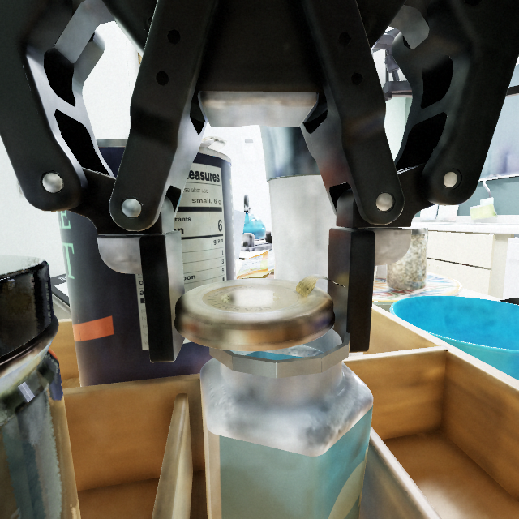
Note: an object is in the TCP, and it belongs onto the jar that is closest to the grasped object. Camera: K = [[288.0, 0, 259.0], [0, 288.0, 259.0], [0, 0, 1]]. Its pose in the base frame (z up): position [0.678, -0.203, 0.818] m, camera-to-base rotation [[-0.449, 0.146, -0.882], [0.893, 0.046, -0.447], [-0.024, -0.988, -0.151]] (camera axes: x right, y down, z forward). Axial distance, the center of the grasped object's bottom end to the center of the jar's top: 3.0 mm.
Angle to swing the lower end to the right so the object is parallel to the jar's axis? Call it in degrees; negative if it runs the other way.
0.4
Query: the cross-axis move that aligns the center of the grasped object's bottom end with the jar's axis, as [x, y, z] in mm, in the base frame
[-0.6, 7.9, 0.0]
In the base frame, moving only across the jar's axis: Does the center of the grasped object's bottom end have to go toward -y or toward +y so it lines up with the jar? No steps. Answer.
+y
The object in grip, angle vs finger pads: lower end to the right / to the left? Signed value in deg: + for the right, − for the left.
0.0
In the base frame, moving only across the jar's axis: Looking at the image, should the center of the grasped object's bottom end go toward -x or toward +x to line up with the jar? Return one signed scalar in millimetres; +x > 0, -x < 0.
-0.6
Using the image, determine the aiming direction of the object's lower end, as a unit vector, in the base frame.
[0.00, -0.01, -1.00]
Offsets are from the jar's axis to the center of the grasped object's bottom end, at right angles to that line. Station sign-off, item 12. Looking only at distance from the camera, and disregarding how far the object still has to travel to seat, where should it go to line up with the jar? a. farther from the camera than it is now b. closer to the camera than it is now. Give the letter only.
b
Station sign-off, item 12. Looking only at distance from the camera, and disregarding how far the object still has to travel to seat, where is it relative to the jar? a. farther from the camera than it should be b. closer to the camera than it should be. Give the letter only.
a
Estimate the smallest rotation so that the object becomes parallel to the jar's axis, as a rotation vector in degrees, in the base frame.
[1, 0, 0]
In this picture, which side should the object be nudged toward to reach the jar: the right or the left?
It should be nudged toward the right.
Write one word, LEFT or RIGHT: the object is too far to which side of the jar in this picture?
LEFT
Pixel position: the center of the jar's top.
(278, 327)
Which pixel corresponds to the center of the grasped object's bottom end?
(254, 315)
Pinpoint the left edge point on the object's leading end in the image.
(177, 316)
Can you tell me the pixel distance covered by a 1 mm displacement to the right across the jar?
3.2
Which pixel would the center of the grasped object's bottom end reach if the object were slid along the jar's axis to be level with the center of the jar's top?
(255, 324)
